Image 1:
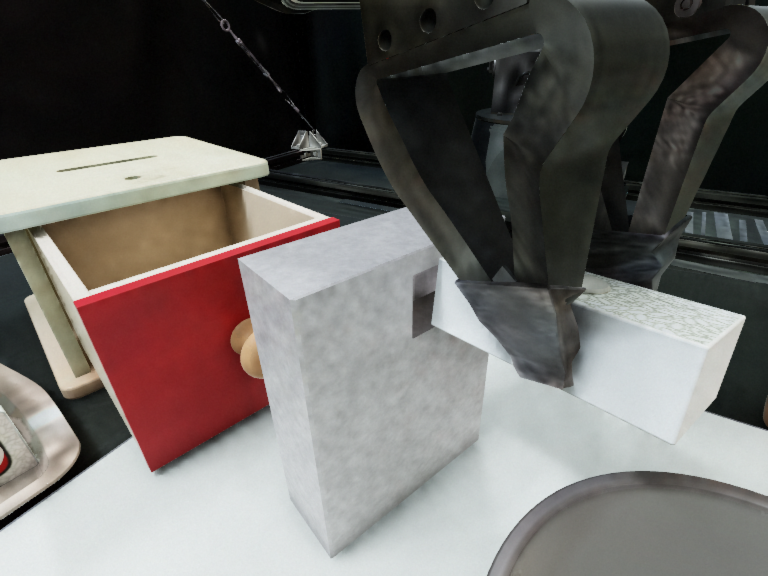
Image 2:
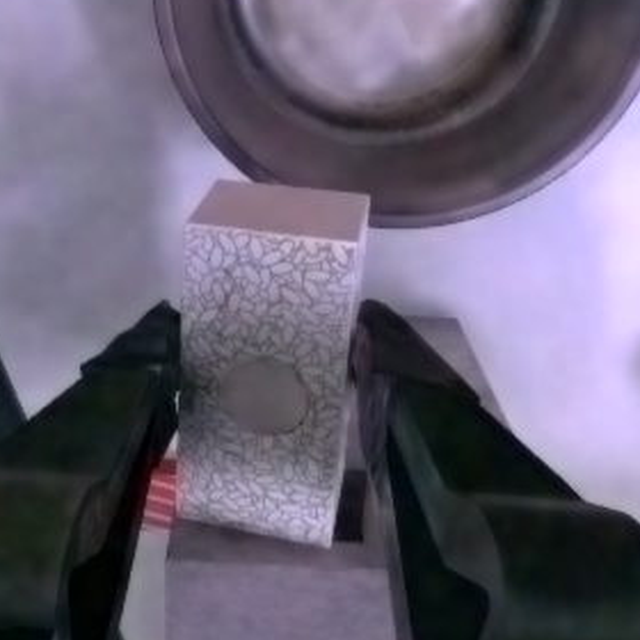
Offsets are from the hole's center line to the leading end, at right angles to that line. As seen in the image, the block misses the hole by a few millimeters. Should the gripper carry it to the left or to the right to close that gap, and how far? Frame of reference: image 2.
To the right, 7.5 mm

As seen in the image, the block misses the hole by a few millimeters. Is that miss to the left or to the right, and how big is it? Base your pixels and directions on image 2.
To the left, 7.5 mm

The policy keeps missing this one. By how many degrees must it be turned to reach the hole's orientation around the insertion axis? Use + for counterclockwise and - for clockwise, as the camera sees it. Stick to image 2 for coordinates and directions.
12°

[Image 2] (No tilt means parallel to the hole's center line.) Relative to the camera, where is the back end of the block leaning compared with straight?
Toward the camera

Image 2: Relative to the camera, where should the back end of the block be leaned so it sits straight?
Away from the camera

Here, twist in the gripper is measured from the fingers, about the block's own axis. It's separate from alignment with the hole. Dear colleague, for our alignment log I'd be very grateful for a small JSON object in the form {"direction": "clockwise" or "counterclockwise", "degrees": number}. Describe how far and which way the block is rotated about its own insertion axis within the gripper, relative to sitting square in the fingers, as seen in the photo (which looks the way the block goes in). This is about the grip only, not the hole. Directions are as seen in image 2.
{"direction": "clockwise", "degrees": 11}
